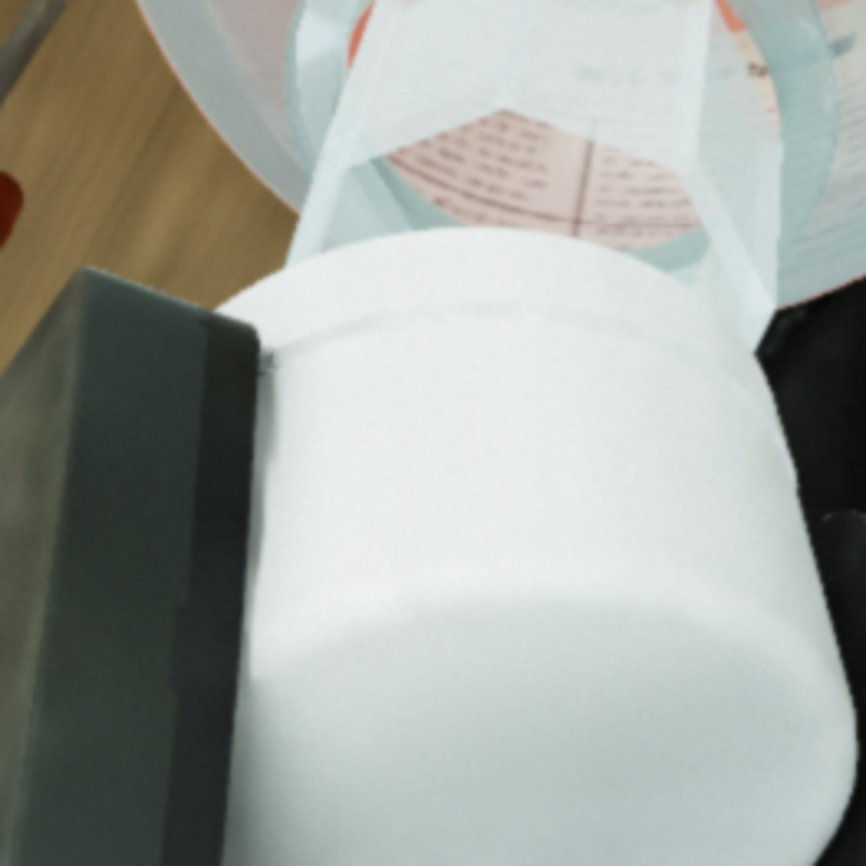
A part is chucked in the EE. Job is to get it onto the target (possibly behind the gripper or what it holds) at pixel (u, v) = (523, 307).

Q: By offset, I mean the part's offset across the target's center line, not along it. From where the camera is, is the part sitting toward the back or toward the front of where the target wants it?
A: back
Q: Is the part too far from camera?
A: Yes
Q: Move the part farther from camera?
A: No
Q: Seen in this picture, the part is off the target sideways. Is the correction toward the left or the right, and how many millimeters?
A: Toward the right, 1 mm
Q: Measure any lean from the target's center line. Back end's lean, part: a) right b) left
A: a
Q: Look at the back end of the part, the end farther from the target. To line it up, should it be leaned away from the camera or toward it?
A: Toward it
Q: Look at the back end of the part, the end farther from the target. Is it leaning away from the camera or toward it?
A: Away
